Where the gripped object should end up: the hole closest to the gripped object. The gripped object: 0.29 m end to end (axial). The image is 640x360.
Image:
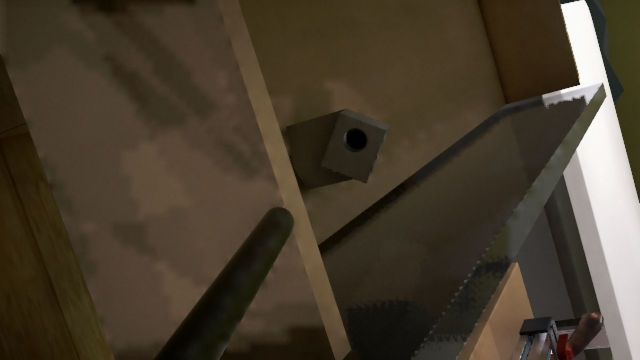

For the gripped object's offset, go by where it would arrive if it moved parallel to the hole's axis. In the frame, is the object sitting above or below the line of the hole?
Below
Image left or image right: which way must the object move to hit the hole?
Image right
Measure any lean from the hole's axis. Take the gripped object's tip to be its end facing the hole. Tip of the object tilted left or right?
Left
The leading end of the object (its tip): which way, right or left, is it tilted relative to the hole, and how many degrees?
Left, 3°
